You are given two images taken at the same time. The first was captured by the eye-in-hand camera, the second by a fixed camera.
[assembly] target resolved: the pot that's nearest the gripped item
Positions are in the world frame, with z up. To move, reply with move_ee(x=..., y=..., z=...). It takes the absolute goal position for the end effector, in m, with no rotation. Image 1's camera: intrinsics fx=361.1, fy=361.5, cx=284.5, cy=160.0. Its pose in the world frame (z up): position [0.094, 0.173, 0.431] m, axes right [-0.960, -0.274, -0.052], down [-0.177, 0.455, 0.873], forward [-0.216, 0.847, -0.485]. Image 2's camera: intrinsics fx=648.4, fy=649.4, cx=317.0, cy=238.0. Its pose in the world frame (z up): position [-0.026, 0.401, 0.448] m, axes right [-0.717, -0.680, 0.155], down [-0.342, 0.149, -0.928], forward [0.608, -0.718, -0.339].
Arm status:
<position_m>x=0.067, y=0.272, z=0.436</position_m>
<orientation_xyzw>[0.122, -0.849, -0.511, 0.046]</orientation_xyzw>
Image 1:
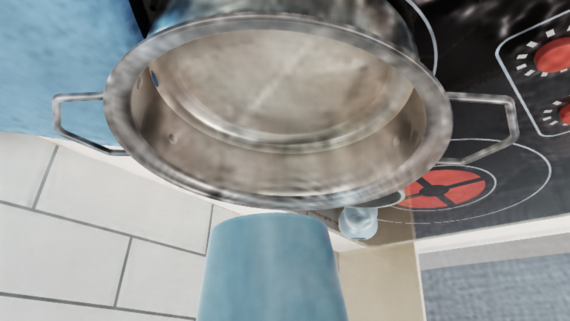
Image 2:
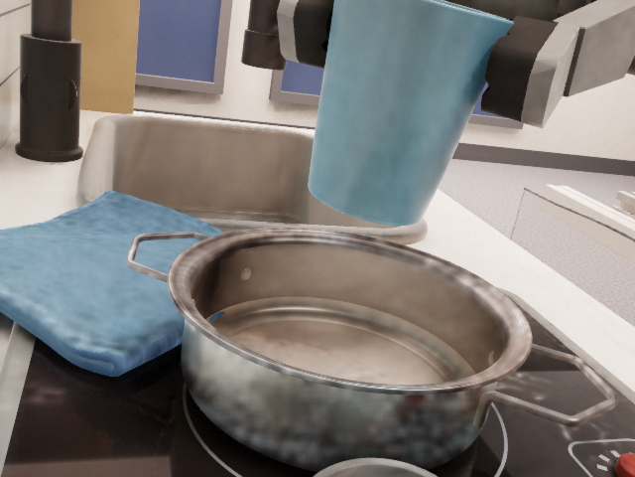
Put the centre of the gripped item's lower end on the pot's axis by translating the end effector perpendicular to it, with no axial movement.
move_ee(x=0.068, y=0.272, z=0.436)
